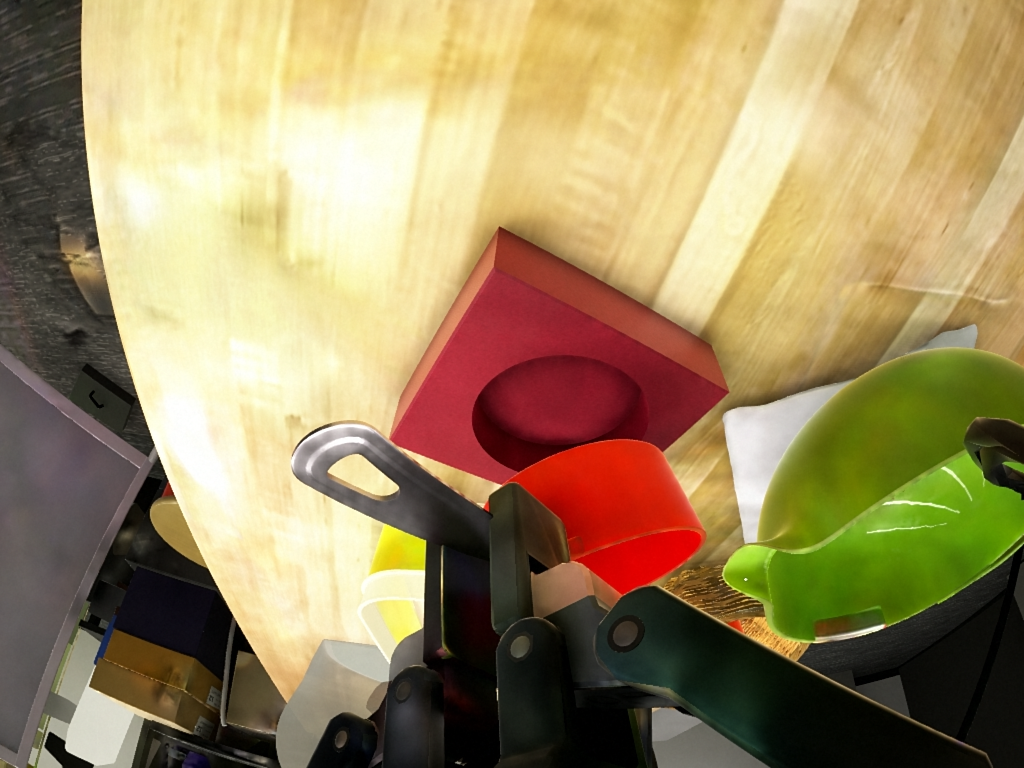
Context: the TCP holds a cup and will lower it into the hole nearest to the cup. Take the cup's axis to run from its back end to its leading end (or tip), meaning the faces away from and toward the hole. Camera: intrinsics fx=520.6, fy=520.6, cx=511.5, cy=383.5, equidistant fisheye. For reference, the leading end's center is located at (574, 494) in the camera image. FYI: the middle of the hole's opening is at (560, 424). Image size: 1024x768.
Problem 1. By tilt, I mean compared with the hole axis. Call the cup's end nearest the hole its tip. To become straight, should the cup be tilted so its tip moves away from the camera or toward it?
It should be tilted so its tip moves away from the camera.
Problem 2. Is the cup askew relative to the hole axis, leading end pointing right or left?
left
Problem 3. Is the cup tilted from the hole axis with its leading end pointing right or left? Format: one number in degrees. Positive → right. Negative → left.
-16.1
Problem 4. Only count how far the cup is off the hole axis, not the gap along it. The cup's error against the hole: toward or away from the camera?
Toward
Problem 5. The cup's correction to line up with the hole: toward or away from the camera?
Away
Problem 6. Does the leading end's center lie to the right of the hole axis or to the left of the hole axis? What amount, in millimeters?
right, 3.9 mm
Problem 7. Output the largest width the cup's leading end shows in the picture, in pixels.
194 px
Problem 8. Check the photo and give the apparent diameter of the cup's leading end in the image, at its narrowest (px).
79 px
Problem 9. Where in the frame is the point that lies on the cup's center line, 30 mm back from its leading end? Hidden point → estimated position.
(601, 569)
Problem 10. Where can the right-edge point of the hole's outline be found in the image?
(649, 419)
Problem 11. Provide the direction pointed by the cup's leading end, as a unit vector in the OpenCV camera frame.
[-0.26, -0.75, 0.61]
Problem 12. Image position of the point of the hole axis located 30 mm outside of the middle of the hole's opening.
(562, 483)
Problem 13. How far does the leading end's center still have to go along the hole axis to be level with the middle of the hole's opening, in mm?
36.3 mm
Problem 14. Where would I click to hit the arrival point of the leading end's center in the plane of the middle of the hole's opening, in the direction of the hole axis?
(570, 421)
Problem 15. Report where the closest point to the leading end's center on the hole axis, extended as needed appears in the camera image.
(563, 496)
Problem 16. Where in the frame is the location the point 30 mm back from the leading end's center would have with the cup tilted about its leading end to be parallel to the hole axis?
(577, 567)
